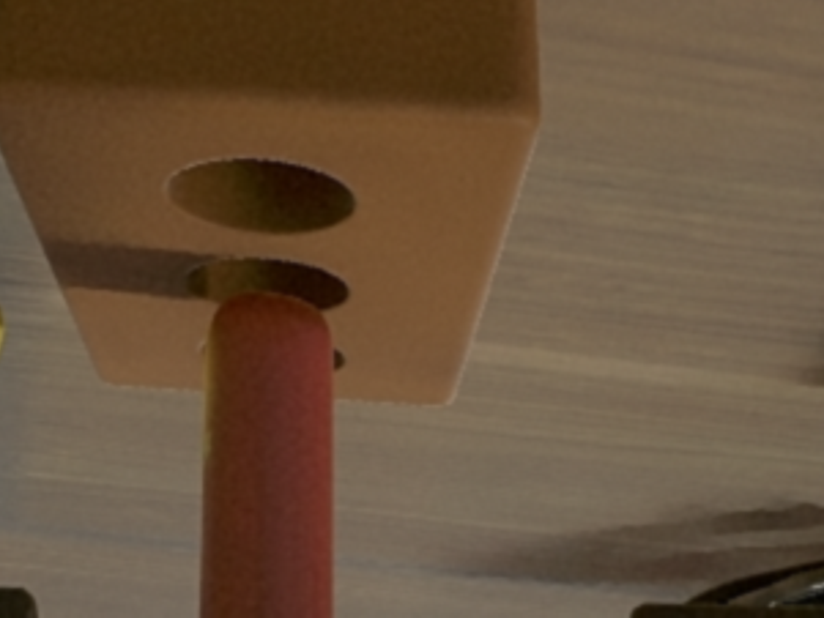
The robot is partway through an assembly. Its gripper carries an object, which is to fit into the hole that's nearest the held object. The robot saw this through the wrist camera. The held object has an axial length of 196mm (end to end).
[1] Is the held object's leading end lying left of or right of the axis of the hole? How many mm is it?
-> Right, 0.5 mm
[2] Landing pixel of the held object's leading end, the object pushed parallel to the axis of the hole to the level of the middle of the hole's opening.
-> [270, 282]
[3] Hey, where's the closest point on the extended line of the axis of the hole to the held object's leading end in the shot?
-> [265, 305]
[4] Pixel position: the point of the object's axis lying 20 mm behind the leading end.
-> [254, 468]
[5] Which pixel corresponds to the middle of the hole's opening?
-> [266, 287]
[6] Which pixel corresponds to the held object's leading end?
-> [269, 300]
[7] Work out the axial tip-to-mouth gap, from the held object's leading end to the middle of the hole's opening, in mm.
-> 2.3 mm
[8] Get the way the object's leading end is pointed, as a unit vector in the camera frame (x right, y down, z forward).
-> [0.09, -0.80, 0.59]
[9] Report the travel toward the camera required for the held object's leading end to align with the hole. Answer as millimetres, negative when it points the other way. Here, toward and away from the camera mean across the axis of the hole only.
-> -2.1
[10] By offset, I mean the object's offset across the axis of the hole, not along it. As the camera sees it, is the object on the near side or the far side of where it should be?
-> the near side
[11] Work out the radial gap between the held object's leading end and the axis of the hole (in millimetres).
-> 2.1 mm
